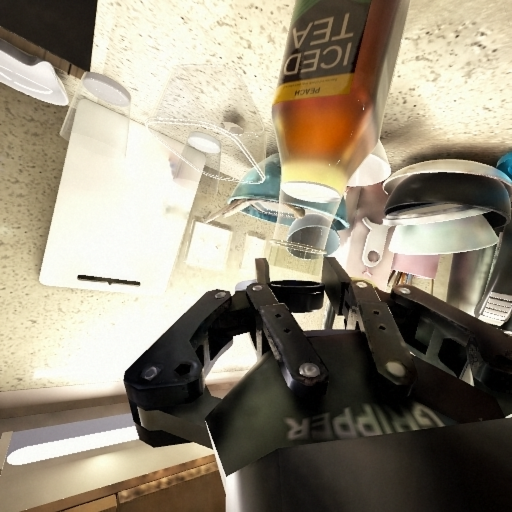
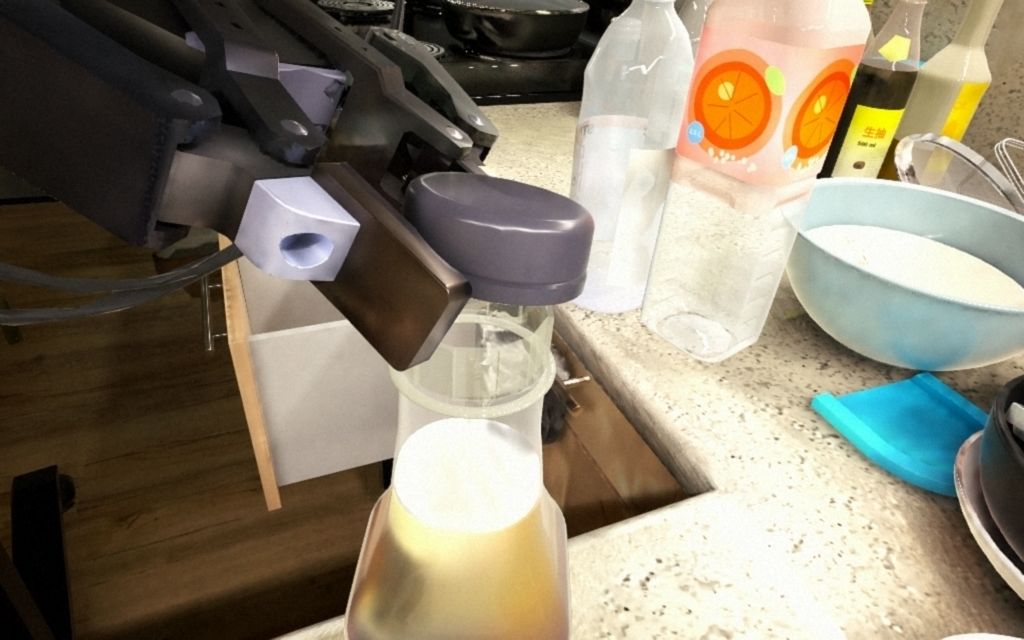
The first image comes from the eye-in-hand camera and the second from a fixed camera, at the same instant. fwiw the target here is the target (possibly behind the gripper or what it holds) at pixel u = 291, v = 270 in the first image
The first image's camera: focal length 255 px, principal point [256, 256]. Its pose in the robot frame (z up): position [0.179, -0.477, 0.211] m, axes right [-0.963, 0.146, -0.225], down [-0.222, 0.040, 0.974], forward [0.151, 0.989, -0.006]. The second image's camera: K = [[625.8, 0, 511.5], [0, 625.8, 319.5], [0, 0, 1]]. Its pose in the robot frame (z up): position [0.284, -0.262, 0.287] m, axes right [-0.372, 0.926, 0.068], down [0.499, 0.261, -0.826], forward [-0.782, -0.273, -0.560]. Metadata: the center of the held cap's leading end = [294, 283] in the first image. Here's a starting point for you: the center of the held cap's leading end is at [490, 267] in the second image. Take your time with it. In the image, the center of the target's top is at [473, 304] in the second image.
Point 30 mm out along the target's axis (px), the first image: [281, 314]
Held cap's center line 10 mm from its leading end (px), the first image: [294, 298]
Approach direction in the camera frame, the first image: [0.23, -0.97, 0.01]
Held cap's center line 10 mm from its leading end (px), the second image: [498, 222]
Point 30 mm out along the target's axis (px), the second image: [479, 172]
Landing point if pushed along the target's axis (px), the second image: [488, 299]
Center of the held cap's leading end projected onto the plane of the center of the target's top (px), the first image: [296, 271]
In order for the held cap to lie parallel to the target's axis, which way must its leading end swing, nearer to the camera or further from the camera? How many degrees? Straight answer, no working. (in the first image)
3° further
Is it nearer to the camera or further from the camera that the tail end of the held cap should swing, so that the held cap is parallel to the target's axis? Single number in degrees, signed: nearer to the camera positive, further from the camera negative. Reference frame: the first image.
3
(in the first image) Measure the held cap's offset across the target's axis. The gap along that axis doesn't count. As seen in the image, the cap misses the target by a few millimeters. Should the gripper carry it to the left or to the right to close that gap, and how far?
To the left, 3.4 mm
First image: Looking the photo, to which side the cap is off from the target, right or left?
Right
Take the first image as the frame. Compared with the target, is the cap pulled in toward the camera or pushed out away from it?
Pushed out
